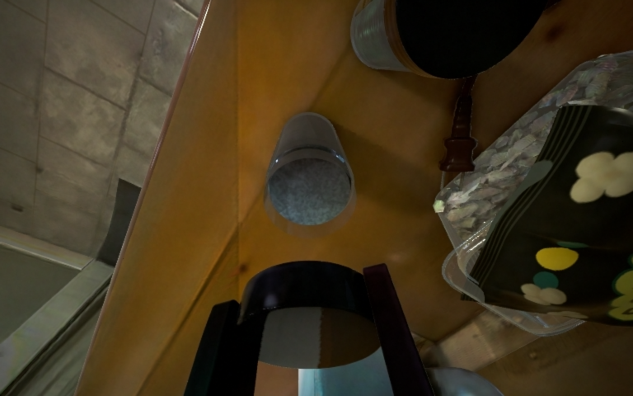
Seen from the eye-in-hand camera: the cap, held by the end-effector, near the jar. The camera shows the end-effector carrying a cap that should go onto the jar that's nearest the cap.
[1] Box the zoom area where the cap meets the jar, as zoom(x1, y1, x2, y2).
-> zoom(100, 50, 440, 390)
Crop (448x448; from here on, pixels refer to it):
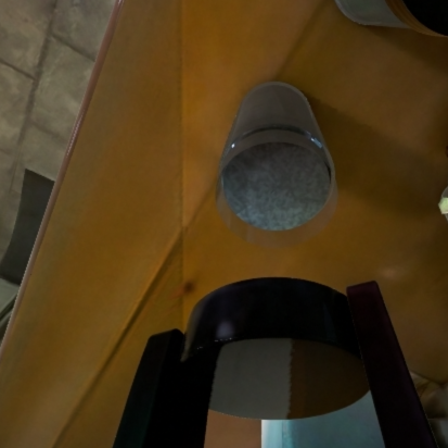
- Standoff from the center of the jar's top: 41.9 mm
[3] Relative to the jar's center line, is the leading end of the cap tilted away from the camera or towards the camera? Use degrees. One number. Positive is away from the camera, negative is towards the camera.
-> -8
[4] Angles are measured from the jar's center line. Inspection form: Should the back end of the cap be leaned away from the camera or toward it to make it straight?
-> The back end should be leaned 8° toward the camera.
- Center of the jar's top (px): x=276, y=187
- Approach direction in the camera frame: [-0.04, -0.50, 0.87]
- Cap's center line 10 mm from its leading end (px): x=275, y=372
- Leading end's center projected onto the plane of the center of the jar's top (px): x=275, y=232
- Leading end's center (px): x=276, y=330
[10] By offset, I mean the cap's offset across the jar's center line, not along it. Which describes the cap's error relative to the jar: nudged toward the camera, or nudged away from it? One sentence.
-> It's nudged away from the camera.
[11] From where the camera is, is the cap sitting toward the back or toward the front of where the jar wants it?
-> back
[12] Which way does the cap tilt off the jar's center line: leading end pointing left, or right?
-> Right
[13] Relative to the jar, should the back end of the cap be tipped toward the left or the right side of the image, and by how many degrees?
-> Toward the right side, 2 degrees
